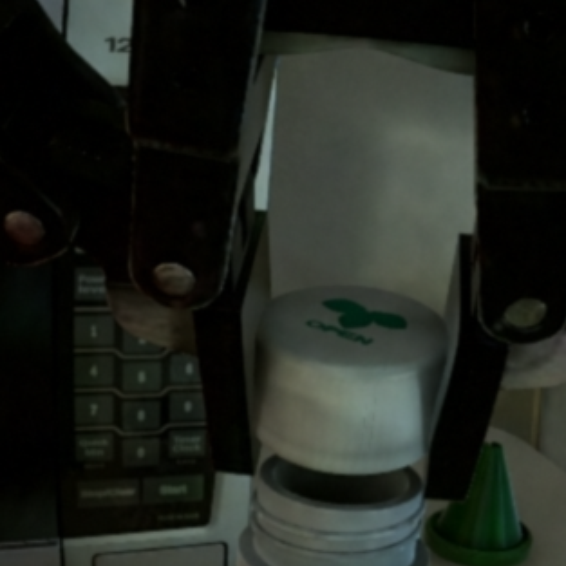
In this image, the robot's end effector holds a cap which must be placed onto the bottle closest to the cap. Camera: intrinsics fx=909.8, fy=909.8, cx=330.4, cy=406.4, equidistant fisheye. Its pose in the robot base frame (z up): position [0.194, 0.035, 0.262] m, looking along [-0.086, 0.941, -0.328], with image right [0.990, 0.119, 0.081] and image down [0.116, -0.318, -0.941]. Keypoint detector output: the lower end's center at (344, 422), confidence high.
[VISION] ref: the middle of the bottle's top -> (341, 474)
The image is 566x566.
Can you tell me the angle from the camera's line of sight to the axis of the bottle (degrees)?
67°
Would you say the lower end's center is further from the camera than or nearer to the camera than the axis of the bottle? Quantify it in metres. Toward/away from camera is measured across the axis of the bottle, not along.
further, 0.0037 m
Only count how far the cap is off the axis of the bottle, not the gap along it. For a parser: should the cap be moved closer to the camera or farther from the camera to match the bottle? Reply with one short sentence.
It should be moved closer to the camera.
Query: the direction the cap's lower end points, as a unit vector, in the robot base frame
[-0.01, 0.21, -0.98]
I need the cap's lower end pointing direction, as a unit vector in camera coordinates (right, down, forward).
[-0.07, 0.85, 0.52]
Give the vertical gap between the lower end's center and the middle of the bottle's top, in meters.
0.0072 m
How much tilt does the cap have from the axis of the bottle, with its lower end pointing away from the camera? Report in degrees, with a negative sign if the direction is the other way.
12
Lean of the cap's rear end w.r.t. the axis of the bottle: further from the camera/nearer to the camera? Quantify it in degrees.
nearer, 12°
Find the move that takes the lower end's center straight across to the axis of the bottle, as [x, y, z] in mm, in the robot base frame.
[0.5, -3.7, 0.0]
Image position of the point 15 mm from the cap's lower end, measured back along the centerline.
(352, 335)
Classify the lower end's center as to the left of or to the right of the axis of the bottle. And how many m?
left, 0.0002 m
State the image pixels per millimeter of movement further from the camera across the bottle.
2.6
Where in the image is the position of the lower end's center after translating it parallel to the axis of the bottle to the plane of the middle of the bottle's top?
(340, 465)
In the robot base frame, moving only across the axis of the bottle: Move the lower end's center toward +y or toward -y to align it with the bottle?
-y
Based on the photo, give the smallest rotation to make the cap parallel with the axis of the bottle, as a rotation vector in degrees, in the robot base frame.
[-12, -1, 0]
